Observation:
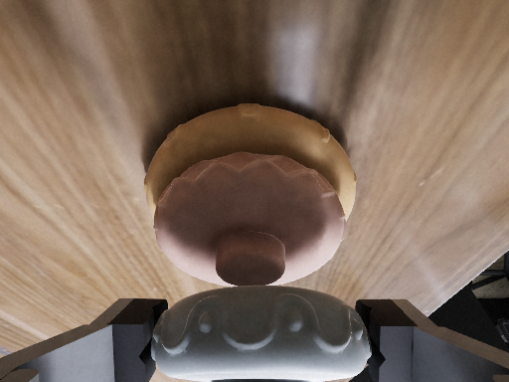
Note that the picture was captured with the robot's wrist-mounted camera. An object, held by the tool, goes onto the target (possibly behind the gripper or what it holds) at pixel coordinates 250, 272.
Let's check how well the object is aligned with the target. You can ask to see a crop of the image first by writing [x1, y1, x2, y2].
[90, 102, 370, 382]
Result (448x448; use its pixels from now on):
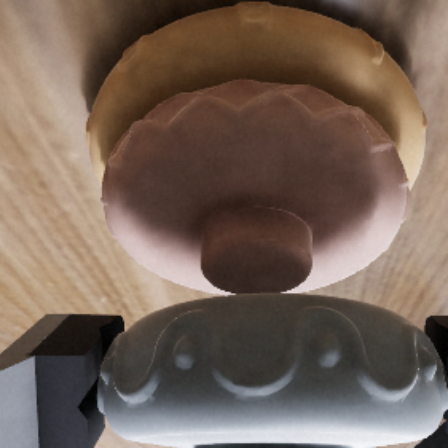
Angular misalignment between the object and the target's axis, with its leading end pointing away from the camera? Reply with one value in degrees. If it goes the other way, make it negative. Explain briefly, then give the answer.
Leading end at (272, 334)
10 mm back along its center line: (272, 393)
If it were straight, that would be at (273, 391)
The difference has a component of 2.0 px away from the camera
At about 1.59 px/mm, that's 2.0 / 1.59 = 1.3 mm
Its rear end leans asin(1.3 / 10) = 7° that way, so its leading end points towards the camera
Final answer: -7
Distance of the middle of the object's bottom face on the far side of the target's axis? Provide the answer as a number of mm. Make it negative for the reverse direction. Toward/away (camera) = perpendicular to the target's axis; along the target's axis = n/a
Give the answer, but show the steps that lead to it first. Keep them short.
Leading end at (272, 334), target at (256, 273)
Gap along the axis ≈ 14.4 mm
Pushed straight on, it lands at (270, 268)
Its miss has a component of 4.4 px towards the camera
Scale that way ≈ 2.2 px/mm
Offset = 4.4 / 2.2 = 2.0 mm
Final answer: -2.0
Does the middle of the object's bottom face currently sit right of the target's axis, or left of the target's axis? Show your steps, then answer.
Leading end at (272, 334), target at (256, 273)
Gap along the axis ≈ 14.4 mm
Pushed straight on, it lands at (270, 268)
Its miss has a component of 13.8 px right
Scale that way ≈ 4.41 px/mm
Offset = 13.8 / 4.41 = 3.1 mm
Final answer: right
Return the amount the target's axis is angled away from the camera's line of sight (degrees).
62°
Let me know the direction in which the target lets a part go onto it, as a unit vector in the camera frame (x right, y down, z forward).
[-0.01, -0.70, 0.72]
